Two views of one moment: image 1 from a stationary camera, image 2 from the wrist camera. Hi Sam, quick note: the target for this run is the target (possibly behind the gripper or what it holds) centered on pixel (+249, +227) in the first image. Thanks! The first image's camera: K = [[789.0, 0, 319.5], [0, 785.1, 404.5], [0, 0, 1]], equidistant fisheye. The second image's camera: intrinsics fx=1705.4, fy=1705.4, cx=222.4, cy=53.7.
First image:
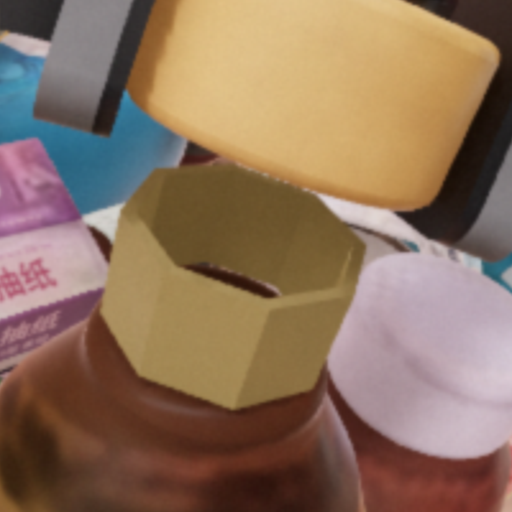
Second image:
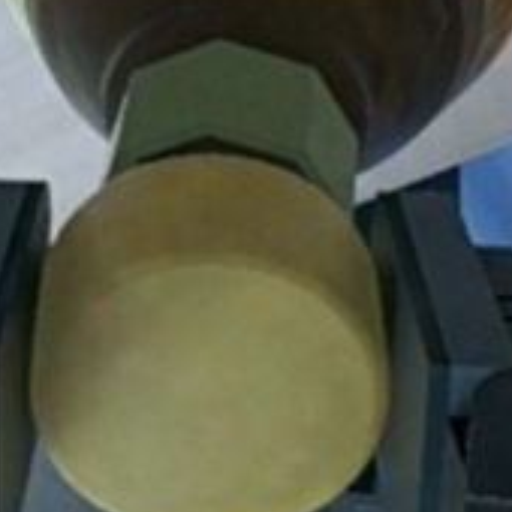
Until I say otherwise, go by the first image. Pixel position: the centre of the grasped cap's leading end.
(278, 138)
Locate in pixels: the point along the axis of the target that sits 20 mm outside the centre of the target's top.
(312, 44)
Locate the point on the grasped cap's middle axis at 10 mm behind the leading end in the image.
(320, 41)
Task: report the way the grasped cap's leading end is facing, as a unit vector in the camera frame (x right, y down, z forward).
[-0.39, 0.79, 0.48]
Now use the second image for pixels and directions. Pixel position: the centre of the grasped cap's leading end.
(208, 296)
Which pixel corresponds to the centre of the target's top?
(219, 226)
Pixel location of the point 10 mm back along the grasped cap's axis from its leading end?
(208, 361)
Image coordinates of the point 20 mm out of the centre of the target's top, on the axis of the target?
(196, 380)
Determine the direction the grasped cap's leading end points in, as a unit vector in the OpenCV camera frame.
[-0.01, -0.43, 0.90]
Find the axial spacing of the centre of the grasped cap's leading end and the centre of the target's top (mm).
10.0
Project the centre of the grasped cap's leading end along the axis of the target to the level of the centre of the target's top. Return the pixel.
(219, 223)
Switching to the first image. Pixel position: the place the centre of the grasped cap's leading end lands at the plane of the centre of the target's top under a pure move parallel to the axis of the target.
(249, 225)
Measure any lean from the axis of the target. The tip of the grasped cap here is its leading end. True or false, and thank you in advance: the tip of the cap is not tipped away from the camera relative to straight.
True
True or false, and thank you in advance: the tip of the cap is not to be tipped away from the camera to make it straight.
False
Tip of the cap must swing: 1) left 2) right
2
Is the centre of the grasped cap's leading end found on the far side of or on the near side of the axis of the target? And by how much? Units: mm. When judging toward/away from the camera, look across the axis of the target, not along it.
0.4 mm to the far side
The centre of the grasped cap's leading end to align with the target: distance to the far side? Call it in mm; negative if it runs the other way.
-0.4
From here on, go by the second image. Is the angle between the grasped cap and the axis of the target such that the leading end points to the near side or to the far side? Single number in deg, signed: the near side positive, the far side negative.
-12
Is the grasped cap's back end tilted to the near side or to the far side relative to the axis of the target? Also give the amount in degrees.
12° to the near side
